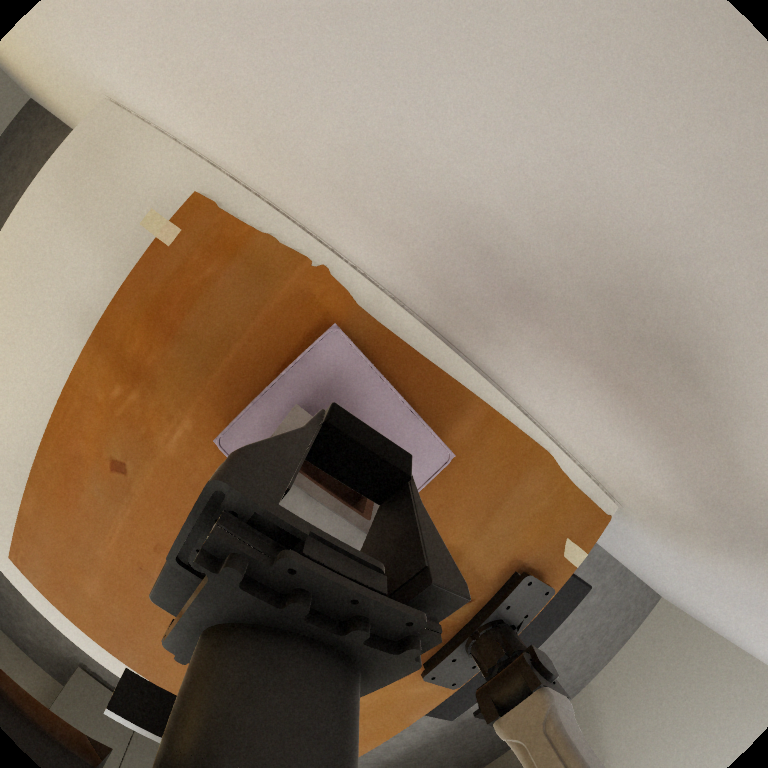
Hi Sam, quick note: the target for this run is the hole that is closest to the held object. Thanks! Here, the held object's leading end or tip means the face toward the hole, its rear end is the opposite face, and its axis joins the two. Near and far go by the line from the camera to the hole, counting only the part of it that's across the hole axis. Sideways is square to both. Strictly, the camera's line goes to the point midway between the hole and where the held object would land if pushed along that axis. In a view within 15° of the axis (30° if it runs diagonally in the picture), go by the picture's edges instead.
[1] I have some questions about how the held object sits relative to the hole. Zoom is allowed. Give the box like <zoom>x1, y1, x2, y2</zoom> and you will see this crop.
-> <zoom>210, 400, 430, 620</zoom>
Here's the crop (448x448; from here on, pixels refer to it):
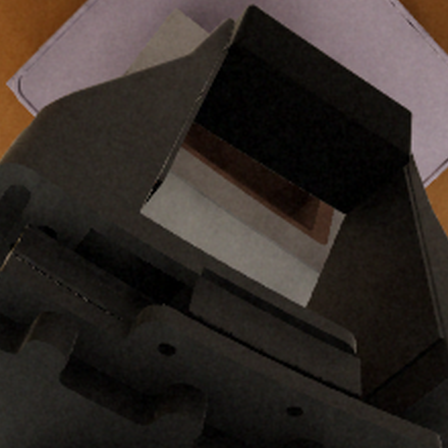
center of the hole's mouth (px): [249, 160]
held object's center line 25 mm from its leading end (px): [329, 83]
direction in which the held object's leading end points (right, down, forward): [-0.61, 0.68, 0.40]
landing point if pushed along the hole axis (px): [214, 199]
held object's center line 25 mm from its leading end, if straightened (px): [332, 82]
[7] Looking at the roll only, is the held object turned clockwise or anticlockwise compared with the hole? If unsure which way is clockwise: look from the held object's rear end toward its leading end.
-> anticlockwise
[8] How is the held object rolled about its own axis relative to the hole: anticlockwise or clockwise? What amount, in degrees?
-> anticlockwise, 4.2 degrees
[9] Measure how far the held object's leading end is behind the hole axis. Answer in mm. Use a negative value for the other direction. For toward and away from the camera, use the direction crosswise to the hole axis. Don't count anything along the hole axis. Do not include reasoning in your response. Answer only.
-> -24
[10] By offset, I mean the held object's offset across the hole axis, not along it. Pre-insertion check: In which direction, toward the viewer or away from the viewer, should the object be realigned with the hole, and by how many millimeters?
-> Away from the viewer, 24 mm
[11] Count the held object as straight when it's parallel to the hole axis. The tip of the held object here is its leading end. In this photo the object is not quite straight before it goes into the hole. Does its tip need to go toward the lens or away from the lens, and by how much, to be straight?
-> Toward the lens, 3.2°
